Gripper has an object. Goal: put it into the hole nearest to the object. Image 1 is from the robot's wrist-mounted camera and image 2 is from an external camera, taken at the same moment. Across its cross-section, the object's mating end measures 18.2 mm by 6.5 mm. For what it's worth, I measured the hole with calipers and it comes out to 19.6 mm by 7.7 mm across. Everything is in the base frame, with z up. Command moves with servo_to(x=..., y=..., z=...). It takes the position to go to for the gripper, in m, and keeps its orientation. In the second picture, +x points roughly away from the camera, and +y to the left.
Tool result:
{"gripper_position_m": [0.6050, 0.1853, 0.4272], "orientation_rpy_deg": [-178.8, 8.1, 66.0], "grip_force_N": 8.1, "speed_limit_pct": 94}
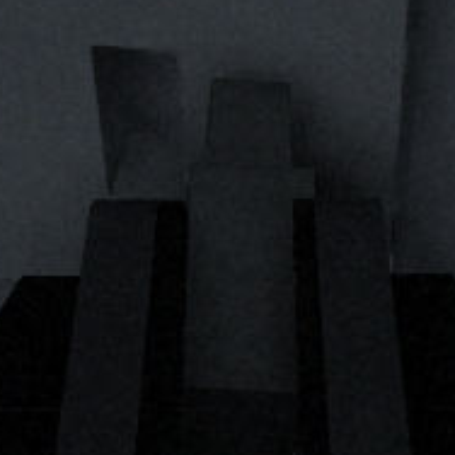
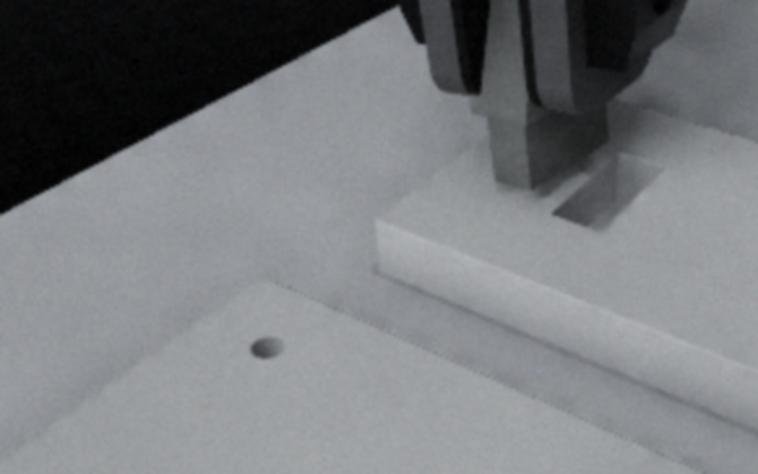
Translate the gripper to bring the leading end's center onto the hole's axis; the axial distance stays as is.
servo_to(x=0.6014, y=0.1768, z=0.4272)
